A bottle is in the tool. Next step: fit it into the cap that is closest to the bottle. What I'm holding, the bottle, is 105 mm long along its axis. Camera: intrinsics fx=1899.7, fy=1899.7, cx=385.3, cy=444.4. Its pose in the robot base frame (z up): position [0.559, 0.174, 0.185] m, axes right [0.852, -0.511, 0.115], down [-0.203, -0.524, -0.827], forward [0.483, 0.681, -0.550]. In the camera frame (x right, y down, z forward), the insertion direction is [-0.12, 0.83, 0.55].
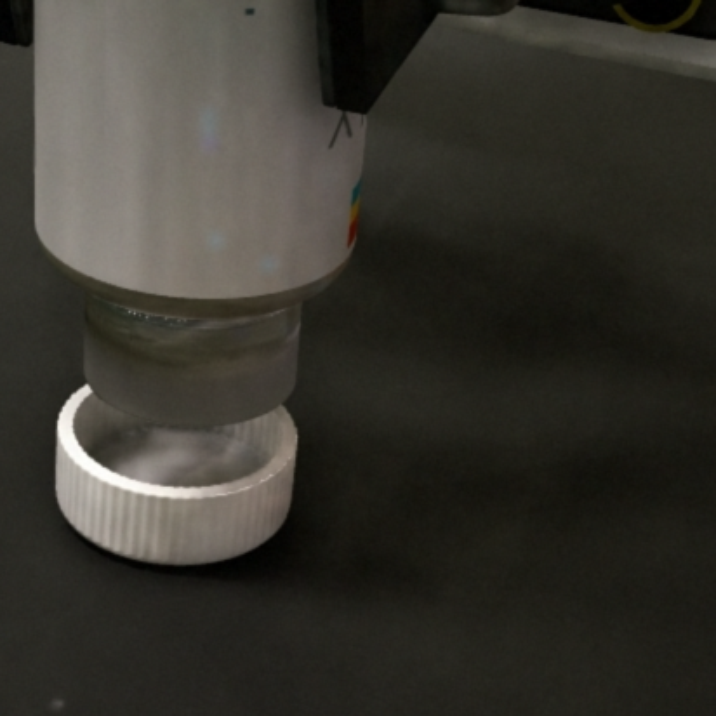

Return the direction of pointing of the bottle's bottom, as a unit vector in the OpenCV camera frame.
[-0.09, 0.84, 0.53]

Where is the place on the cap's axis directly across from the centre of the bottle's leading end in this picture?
(181, 379)

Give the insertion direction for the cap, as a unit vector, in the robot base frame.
[0.00, 0.00, -1.00]

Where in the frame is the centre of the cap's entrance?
(178, 427)

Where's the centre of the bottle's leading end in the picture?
(190, 371)

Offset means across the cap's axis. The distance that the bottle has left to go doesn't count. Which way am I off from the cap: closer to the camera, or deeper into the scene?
Deeper into the scene.

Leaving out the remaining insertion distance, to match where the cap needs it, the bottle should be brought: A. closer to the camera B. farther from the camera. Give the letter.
A

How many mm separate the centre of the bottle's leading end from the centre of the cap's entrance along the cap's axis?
9 mm

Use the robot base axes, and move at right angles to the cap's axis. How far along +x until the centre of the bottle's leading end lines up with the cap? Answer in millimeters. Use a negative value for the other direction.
-3

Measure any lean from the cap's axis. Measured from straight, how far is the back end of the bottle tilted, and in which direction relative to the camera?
1.7°, away from the camera

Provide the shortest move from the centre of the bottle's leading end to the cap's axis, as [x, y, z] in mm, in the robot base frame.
[-2.6, -1.7, 0.0]

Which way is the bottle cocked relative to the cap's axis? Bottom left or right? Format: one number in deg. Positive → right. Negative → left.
+1.3

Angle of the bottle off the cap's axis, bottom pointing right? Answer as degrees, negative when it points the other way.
+1.3

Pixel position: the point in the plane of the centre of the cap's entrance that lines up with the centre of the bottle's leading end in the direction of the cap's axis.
(187, 418)

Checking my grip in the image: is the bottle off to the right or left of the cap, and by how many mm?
Right, 1 mm

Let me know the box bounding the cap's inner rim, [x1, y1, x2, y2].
[72, 371, 283, 488]

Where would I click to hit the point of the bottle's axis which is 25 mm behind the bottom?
(196, 234)

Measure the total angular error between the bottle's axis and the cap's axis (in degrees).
2.1
